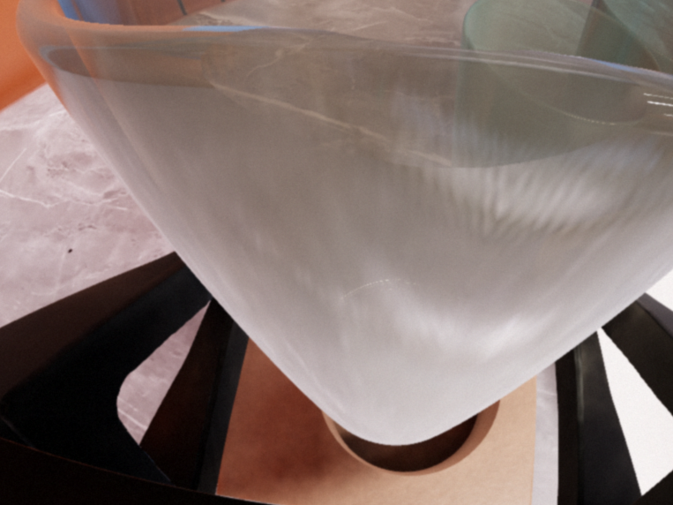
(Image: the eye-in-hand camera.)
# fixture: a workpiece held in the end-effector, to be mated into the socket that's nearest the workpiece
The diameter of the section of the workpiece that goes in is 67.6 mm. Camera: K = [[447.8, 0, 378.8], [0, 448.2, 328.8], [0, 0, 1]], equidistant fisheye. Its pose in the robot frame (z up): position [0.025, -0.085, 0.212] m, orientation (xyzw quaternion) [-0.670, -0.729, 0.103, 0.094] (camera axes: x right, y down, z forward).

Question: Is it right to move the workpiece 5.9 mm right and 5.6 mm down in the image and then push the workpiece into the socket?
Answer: Not yet. Swing the workpiece's upper end 8 degrees down in the image, pivoting on its leading end. Then make that move, and slide it straight in.

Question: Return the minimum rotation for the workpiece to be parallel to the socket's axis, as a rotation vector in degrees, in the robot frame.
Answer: [0, 8, 0]

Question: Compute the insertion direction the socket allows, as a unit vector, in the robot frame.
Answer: [0.00, 0.00, -1.00]

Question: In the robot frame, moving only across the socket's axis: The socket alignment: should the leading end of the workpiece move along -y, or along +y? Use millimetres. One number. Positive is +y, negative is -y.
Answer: 6.3

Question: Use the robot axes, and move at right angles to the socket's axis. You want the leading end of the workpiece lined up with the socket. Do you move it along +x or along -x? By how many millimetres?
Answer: 5.0 mm +x
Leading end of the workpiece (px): (395, 362)
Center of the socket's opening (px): (410, 382)
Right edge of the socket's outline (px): (501, 380)
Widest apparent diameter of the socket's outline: 184 px
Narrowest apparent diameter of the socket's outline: 180 px
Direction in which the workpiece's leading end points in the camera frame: [-0.01, 0.41, 0.91]
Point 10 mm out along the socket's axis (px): (412, 377)
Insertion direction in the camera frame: [0.00, 0.28, 0.96]
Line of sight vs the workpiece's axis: 20 degrees
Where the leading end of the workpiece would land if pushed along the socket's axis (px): (394, 367)
